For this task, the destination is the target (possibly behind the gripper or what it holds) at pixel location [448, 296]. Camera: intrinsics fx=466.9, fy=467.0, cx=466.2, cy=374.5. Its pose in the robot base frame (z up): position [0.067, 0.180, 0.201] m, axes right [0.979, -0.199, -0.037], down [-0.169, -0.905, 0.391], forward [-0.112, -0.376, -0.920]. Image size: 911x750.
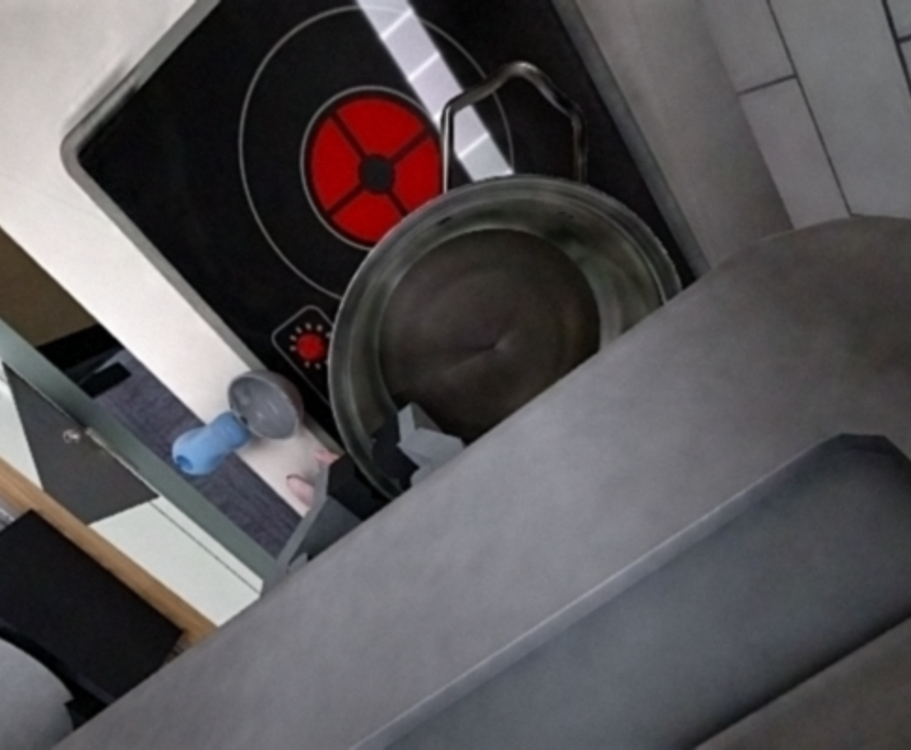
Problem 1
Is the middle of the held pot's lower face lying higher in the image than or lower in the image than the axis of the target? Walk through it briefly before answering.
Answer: Leading end at (493, 347), target at (448, 296)
Gap along the axis ≈ 53.6 mm
Pushed straight on, it lands at (491, 305)
Its miss has a component of 9.0 px down in the image
Scale that way ≈ 2.28 px/mm
Offset = 9.0 / 2.28 = 3.9 mm
So: Lower
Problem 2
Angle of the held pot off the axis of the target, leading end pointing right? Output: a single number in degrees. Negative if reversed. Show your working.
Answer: Leading end at (493, 347)
30 mm back along its center line: (522, 377)
If it were straight, that would be at (495, 385)
The difference has a component of 26.6 px right
At about 3.76 px/mm, that's 26.6 / 3.76 = 7.1 mm
Its tail end leans asin(7.1 / 30) = 14° that way, so its leading end points left
So: -14
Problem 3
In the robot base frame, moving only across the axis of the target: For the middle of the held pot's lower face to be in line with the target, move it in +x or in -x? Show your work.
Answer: Move right ≈ -18.7 mm, along [0.98, -0.20, 0.00]
Move down in the image ≈ -3.9 mm, along [-0.20, -0.98, 0.00]
x: -18.7 × 0.98 + -3.9 × -0.2 = -17.5 mm
So: -x
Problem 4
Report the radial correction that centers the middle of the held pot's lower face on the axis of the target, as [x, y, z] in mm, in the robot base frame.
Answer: [-17.6, 7.6, 0.0]
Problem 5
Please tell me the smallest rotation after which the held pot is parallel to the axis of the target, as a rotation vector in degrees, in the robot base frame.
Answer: [1, -14, 0]
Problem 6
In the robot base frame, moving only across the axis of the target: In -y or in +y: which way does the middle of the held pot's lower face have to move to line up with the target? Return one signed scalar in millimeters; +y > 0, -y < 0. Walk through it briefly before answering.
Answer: Move right ≈ -18.7 mm, along [0.98, -0.20, 0.00]
Move down in the image ≈ -3.9 mm, along [-0.20, -0.98, 0.00]
y: -18.7 × -0.2 + -3.9 × -0.98 = 7.6 mm
So: 7.6
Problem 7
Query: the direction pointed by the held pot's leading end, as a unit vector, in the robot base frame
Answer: [-0.24, -0.02, -0.97]
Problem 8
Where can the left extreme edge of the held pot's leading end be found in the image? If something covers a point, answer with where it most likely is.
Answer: (368, 354)
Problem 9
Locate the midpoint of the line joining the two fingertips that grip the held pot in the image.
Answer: (382, 448)
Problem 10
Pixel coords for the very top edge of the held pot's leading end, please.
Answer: (494, 217)
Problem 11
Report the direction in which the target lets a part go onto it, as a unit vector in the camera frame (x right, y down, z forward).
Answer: [0.04, -0.39, 0.92]
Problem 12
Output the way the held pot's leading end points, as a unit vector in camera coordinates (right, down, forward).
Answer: [-0.20, -0.32, 0.93]
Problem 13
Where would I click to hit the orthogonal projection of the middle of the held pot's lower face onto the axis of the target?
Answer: (436, 335)
